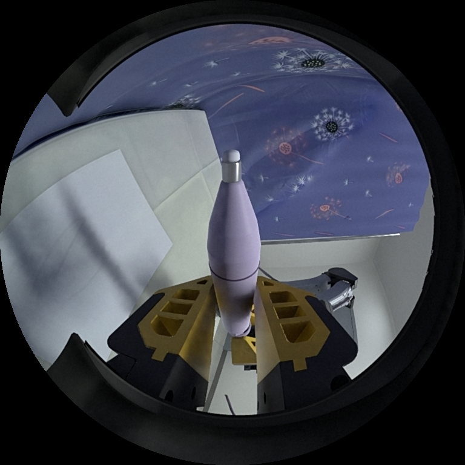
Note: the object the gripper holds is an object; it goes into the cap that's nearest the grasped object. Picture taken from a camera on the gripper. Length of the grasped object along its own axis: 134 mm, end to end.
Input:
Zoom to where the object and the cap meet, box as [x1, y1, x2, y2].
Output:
[170, 270, 270, 370]
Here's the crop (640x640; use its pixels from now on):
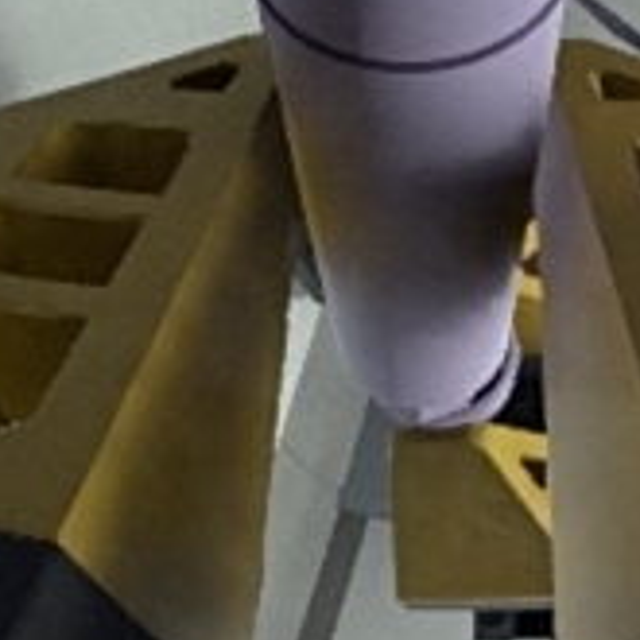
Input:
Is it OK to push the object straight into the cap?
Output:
Not yet. Swing the object's tail end 5° toward the bottom of the picture, pivoting on its leading end. Shift the object 2.7 mm to the right and 3.2 mm toward the top of the picture. Then guide it straight in.
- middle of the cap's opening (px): (442, 350)
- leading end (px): (423, 366)
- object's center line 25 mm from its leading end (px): (421, 301)
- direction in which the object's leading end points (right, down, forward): [0.03, 0.79, 0.61]
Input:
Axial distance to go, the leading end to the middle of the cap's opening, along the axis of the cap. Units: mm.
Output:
Can't tell exactly when looking along the axis: probably 0 to 16 mm. A look from the side would settle it.
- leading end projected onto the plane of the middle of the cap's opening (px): (423, 372)
